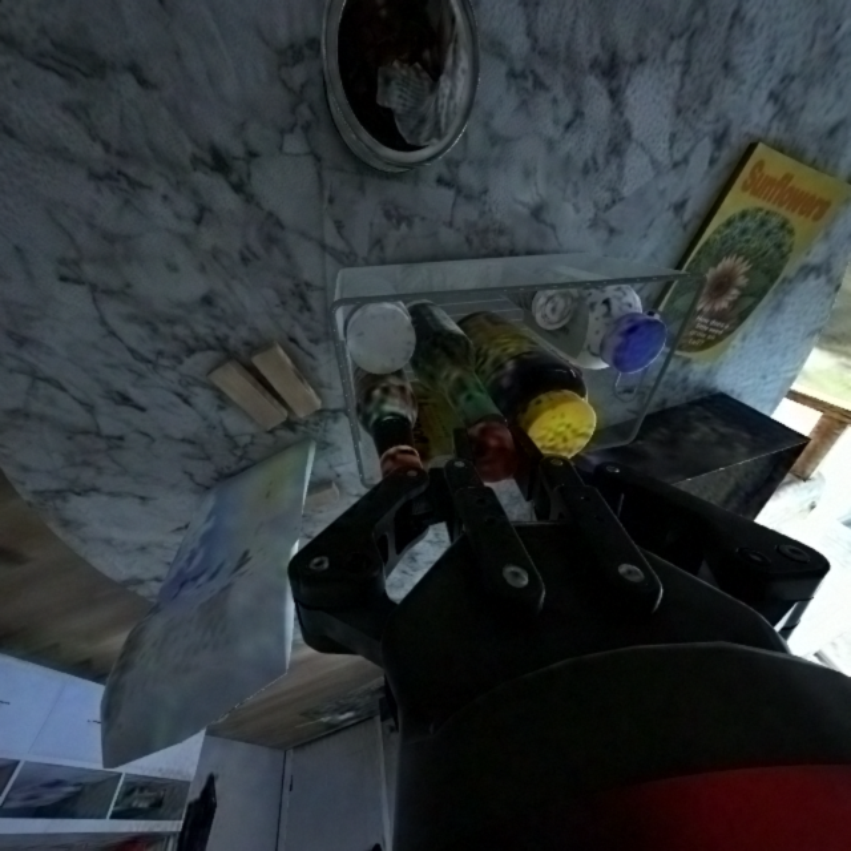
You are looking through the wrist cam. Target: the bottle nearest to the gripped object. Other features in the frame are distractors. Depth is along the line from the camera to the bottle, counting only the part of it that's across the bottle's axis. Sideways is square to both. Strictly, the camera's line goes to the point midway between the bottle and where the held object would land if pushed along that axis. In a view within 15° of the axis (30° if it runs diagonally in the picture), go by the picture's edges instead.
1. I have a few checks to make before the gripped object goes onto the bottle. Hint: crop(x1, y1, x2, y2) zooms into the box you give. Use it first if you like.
crop(420, 330, 560, 470)
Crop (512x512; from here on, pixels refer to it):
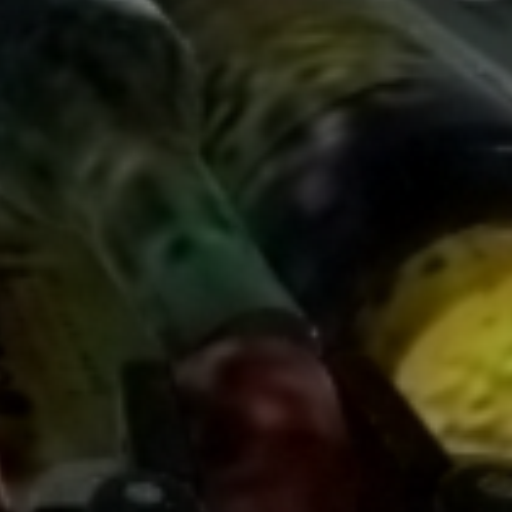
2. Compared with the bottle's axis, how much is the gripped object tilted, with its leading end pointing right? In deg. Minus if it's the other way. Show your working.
Leading end at (243, 405)
10 mm back along its center line: (255, 454)
If it were straight, that would be at (271, 450)
The difference has a component of 15.5 px left
At about 7.56 px/mm, that's 15.5 / 7.56 = 2.1 mm
Its rear end leans asin(2.1 / 10) = 12° that way, so its leading end points right
Final answer: 12
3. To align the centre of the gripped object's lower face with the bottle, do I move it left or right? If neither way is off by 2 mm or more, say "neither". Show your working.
Leading end at (243, 405), bottle at (252, 368)
Gap along the axis ≈ 8.9 mm
Pushed straight on, it lands at (221, 368)
Its miss has a component of 27.0 px left
Scale that way ≈ 6.9 px/mm
Offset = 27.0 / 6.9 = 3.9 mm
Final answer: right
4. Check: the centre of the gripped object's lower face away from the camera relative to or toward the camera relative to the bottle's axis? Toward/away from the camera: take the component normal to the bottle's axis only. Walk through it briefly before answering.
Leading end at (243, 405), bottle at (252, 368)
Gap along the axis ≈ 8.9 mm
Pushed straight on, it lands at (221, 368)
Its miss has a component of 16.0 px toward the camera
Scale that way ≈ 5.02 px/mm
Offset = 16.0 / 5.02 = 3.2 mm
Final answer: toward
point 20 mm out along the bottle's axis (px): (309, 455)
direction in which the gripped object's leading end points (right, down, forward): [-0.01, -0.62, 0.78]
